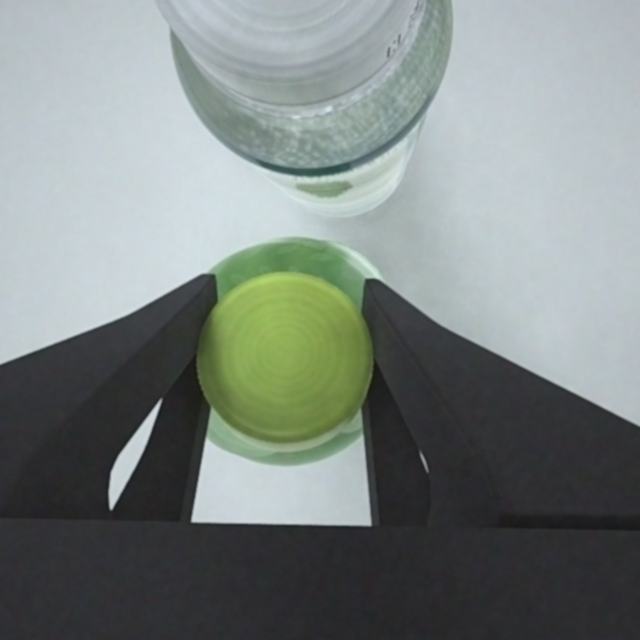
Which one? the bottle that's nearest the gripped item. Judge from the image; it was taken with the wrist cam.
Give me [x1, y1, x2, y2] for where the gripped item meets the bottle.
[100, 150, 470, 520]
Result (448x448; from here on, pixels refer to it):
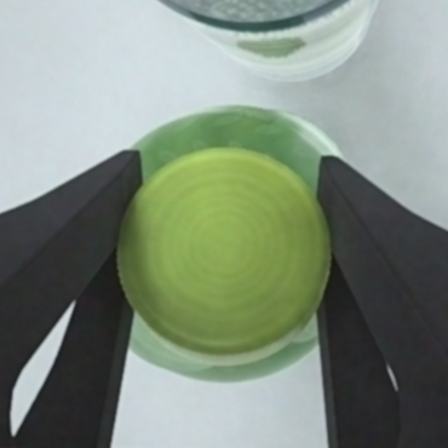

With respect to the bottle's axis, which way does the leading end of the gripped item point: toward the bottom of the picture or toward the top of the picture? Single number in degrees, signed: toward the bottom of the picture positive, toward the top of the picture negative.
24

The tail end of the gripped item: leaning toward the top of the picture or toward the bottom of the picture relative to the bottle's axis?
up

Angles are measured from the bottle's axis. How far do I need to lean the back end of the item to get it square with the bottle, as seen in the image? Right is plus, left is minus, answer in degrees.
-5°

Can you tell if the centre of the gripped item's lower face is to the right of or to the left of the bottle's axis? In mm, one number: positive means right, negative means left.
8.6

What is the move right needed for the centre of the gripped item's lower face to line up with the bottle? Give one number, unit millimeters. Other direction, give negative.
-8.6

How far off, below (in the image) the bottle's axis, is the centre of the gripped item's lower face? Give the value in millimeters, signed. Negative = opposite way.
-7.0

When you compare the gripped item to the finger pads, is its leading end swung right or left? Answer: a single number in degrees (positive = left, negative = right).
-1
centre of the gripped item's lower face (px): (226, 264)
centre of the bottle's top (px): (180, 296)
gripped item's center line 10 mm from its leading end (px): (224, 247)
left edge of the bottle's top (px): (103, 294)
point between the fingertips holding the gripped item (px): (230, 185)
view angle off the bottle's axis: 17 degrees
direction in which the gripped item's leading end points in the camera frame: [-0.02, 0.30, 0.95]
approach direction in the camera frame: [0.08, -0.11, 0.99]
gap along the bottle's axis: 7.7 mm
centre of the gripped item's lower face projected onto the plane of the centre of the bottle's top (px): (232, 254)
